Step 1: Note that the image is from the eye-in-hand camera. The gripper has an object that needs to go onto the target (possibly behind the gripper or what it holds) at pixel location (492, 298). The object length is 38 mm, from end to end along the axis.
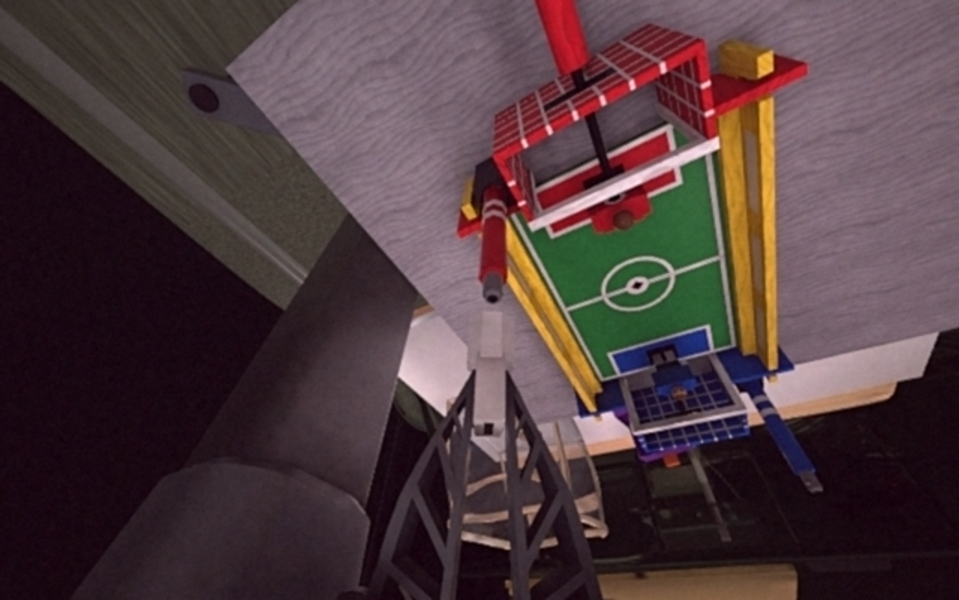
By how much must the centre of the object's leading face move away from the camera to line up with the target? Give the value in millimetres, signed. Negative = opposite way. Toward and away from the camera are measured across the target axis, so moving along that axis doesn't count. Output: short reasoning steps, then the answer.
Leading end at (491, 322), target at (492, 298)
Gap along the axis ≈ 16.7 mm
Pushed straight on, it lands at (492, 292)
Its miss has a component of 6.5 px closer to the camera
Scale that way ≈ 1.87 px/mm
Offset = 6.5 / 1.87 = 3.5 mm
Final answer: 3.5
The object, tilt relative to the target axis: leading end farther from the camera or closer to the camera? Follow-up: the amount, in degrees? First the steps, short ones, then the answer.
If it were straight, the object would be seen about 45° from end-on
It's seen about 59° from end-on
Its rear end leans 59 - 45 = 14° farther from the camera, so its leading end points closer to the camera
Final answer: closer, 14 degrees
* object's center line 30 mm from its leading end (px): (489, 403)
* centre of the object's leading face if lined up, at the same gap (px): (492, 328)
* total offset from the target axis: 3.5 mm
